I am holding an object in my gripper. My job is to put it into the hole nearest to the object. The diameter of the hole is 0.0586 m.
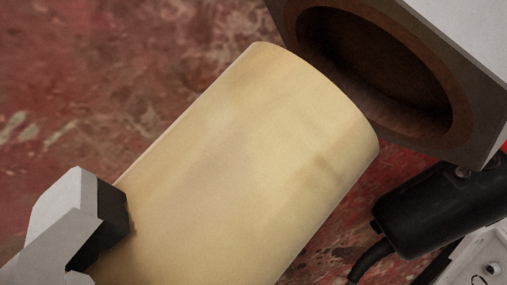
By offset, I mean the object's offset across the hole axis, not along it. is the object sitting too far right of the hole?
no
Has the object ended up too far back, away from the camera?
Yes
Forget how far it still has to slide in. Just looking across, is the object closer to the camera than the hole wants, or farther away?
farther away
